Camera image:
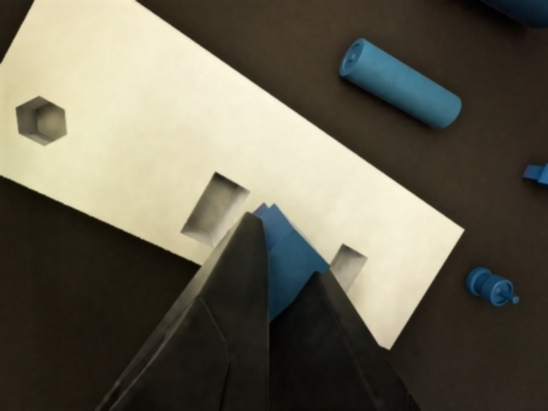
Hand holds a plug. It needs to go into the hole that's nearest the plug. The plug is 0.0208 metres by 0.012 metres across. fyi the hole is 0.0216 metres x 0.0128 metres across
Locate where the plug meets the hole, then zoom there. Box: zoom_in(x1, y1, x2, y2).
zoom_in(140, 110, 350, 320)
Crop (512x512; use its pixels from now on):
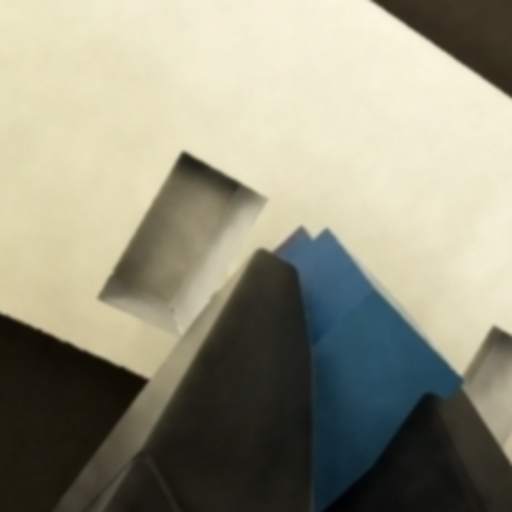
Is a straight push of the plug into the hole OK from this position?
Not yet. Swing the plug's tail end 4° right and 4° up in the image, pivoting on its leading end. Twist it 16° counterclockwise, as seen from its tail end. Shift the plug 6.5 mm left and 1.3 mm up in the image. Then slide it straight in.
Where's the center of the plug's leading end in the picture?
(270, 300)
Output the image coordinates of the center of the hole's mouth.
(183, 248)
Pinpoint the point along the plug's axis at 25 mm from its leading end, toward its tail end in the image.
(321, 412)
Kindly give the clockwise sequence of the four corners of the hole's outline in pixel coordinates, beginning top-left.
(182, 150), (268, 198), (185, 341), (96, 298)
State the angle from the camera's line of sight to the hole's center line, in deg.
16°
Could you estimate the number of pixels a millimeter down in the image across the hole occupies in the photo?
7.6
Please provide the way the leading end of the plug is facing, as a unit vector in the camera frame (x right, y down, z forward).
[-0.23, -0.30, 0.93]
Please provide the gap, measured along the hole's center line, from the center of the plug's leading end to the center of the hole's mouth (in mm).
20.2 mm
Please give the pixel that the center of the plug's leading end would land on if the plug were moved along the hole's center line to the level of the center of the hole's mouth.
(234, 254)
